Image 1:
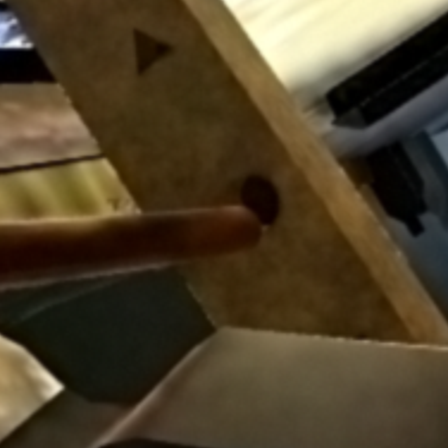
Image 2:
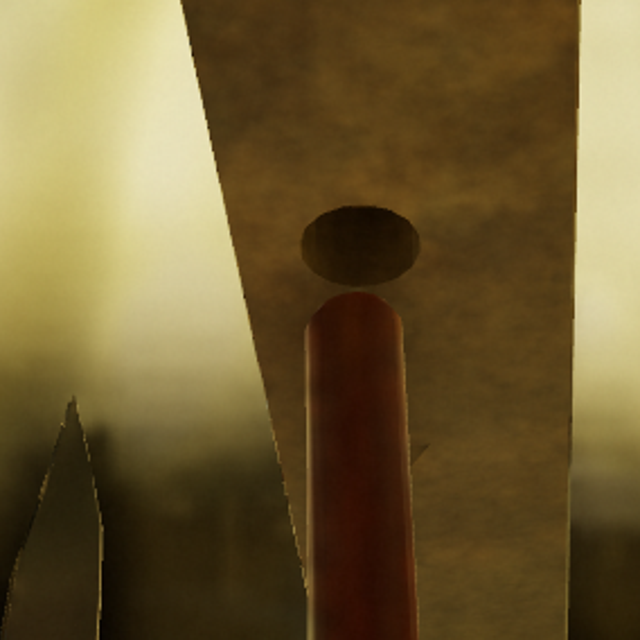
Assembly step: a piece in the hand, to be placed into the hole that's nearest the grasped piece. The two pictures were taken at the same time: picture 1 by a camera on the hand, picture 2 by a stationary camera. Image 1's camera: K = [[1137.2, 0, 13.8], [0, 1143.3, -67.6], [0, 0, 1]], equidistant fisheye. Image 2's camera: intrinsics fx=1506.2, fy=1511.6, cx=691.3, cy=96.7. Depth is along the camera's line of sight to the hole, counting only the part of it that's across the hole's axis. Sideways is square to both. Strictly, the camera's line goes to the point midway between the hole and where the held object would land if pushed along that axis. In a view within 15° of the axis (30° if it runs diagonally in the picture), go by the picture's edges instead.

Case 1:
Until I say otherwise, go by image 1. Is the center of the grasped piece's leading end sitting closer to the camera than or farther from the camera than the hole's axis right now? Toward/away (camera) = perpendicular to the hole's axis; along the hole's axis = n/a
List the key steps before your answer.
Image 1: leading end at x=244, y=229, hole at x=251, y=202
Image 2: leading end at x=354, y=312, hole at x=360, y=246
Let g be the gap along the axis, d the offset away from image 1's camera, and s the offset downward in image 1
s ≈ 4.6 mm
In image 1 it looks 3.0 mm out along the axis: 0.34 g + 0.94 d - 0.03 s = 3.0
In image 2 it looks 6.1 mm out along the axis: 0.75 g + 0.1 d - 0.65 s = 6.1
Solving: g = 12.3 mm, d = -1.1 mm
=> Closer

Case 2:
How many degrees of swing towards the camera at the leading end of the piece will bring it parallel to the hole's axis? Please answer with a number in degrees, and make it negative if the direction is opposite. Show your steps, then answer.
If it were straight, the piece would be seen about 21° from end-on
It's seen about 25° from end-on
Its tail end leans 25 - 21 = 4° farther from the camera, so its leading end points closer to the camera
=> -4

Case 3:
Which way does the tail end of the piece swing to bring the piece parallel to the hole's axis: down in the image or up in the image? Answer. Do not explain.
Down

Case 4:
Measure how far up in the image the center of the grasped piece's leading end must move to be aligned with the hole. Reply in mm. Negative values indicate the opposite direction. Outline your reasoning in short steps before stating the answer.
Leading end at x=244, y=229, hole at x=251, y=202
Gap along the axis ≈ 12.2 mm
Pushed straight in, it lands at x=263, y=221
Its miss has a component of 22.5 px down in the image
Scale that way ≈ 4.89 px/mm
Offset = 22.5 / 4.89 = 4.6 mm
=> +4.6

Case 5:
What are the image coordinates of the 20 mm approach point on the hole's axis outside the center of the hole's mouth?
x=217, y=214

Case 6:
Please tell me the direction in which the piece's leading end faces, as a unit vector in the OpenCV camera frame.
[0.59, 0.17, 0.79]

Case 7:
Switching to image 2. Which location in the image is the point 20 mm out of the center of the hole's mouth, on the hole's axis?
x=355, y=411

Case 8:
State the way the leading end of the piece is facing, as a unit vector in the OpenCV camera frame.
[-0.16, -0.76, 0.62]

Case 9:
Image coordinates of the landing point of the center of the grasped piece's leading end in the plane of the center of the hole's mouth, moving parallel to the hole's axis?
x=357, y=215

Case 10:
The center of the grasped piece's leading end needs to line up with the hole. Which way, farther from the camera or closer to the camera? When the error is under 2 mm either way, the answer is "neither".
Farther

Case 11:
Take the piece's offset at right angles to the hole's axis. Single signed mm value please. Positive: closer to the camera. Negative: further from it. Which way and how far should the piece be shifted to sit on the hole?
-4.7
